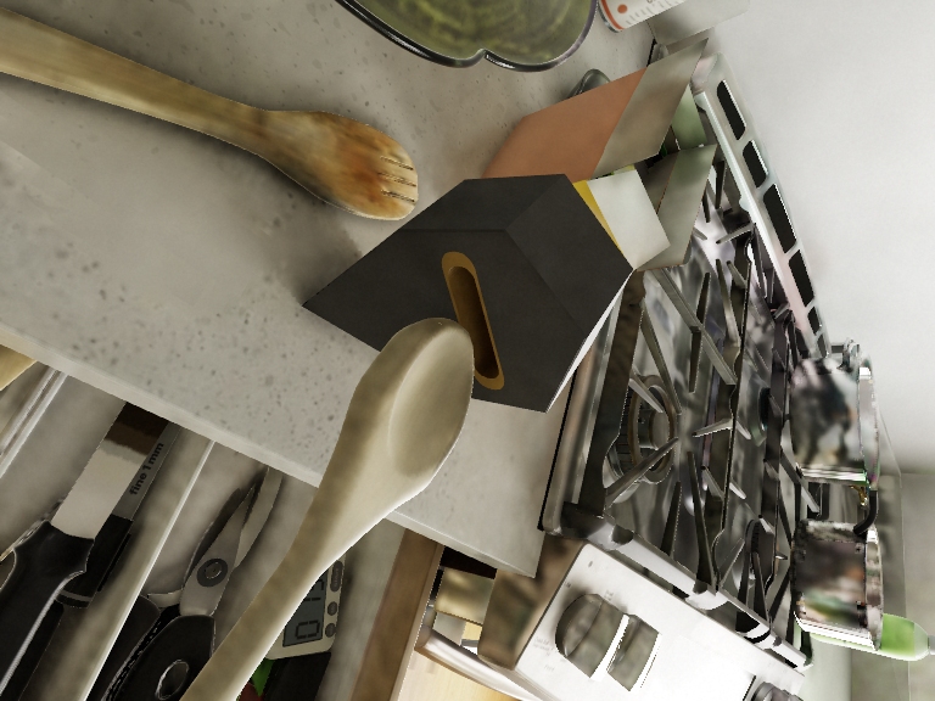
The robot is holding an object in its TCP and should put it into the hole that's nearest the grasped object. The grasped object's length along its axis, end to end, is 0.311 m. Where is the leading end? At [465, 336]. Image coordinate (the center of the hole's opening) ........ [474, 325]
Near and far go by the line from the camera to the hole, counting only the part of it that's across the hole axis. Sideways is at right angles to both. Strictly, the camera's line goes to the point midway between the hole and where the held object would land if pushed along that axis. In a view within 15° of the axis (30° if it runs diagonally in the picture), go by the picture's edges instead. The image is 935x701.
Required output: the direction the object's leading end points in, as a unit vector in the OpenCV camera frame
[0.43, -0.64, 0.64]
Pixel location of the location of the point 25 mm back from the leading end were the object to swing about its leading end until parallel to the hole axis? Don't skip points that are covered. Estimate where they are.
[431, 373]
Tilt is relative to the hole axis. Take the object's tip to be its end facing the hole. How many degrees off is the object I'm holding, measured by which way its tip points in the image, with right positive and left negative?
-6.0°
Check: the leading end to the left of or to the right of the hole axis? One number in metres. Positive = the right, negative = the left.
0.000
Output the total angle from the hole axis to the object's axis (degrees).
6.1
